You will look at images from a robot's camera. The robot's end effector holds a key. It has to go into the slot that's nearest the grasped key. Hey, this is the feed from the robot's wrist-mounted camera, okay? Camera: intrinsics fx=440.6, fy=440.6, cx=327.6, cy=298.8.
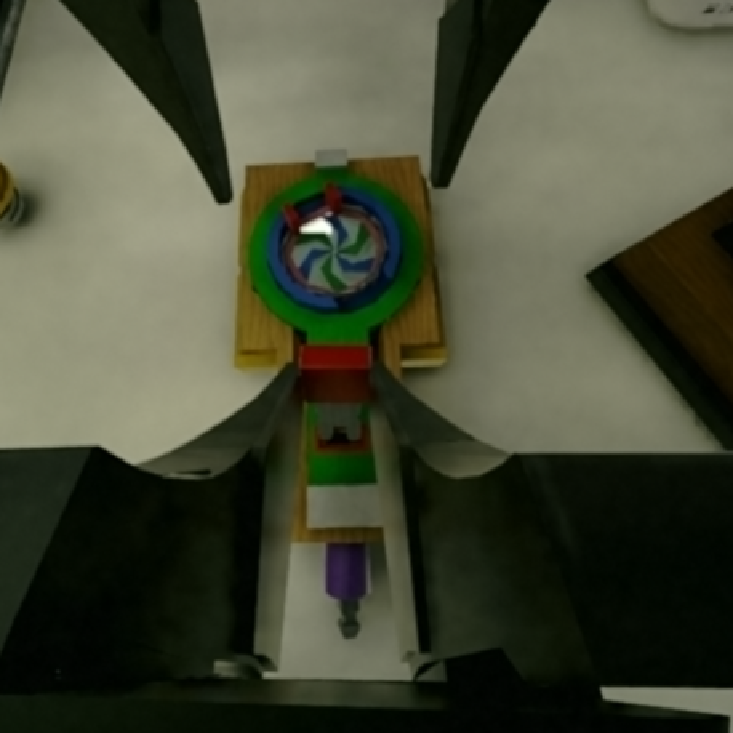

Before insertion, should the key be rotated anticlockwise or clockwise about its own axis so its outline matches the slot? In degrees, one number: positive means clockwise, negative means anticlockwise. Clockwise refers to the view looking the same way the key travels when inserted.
-3

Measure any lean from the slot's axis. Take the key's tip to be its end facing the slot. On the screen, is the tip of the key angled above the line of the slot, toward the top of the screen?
No

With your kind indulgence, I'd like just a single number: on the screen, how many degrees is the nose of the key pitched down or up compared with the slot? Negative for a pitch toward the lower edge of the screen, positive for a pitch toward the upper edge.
-27°

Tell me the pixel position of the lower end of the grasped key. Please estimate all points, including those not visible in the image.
(340, 436)

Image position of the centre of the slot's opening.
(341, 437)

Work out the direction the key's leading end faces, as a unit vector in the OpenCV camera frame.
[0.05, 0.71, 0.71]

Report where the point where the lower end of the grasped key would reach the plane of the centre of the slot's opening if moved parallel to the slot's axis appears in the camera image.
(340, 437)

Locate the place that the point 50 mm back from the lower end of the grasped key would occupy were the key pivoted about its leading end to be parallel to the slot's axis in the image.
(334, 435)

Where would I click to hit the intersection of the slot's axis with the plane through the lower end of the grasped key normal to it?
(340, 437)
